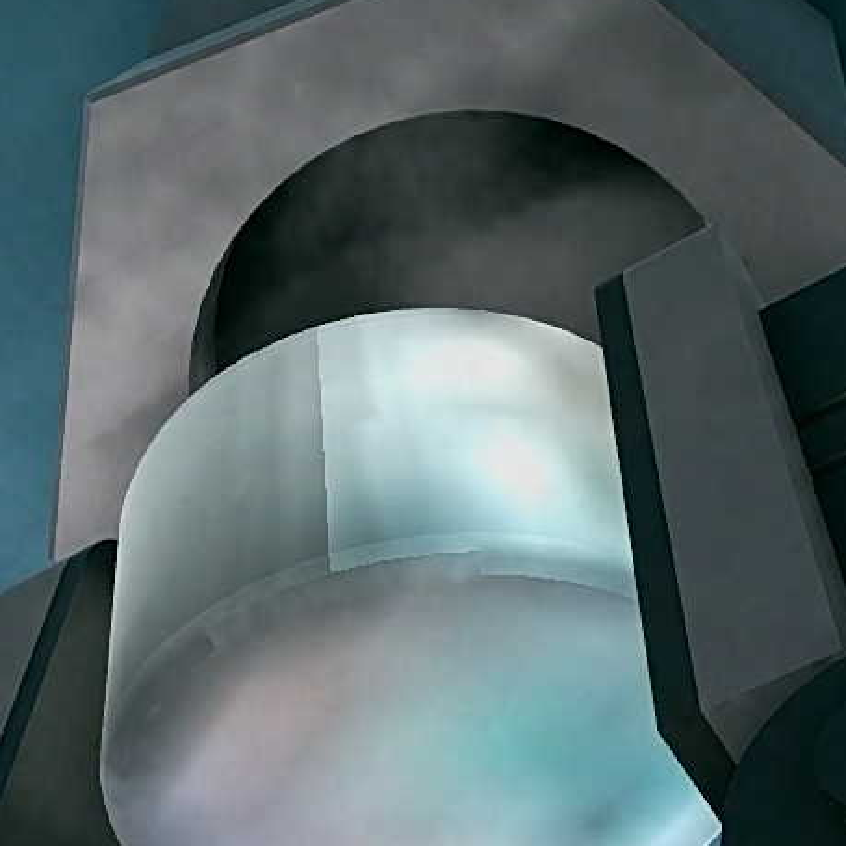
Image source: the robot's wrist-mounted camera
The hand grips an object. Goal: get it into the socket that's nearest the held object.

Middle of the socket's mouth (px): (477, 406)
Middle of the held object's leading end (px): (413, 522)
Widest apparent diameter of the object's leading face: 577 px
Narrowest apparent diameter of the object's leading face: 404 px
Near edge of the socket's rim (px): (488, 109)
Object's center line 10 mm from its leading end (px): (432, 660)
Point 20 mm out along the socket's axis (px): (479, 523)
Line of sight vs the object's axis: 46 degrees
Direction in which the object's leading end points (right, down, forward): [-0.12, -0.71, 0.70]
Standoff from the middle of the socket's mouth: 12.8 mm
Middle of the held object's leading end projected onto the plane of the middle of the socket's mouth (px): (419, 448)
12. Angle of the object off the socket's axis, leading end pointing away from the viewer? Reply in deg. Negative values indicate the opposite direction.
-24
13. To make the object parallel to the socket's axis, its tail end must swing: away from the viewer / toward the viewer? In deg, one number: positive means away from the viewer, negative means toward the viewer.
-24
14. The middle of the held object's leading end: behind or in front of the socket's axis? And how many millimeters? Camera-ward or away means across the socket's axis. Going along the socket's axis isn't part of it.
2.9 mm behind
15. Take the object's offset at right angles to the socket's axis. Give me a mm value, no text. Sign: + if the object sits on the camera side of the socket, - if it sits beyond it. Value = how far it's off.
-2.9
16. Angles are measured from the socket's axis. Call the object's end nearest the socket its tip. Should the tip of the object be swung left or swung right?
It should be swung right.
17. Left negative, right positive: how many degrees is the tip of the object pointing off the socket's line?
-7°
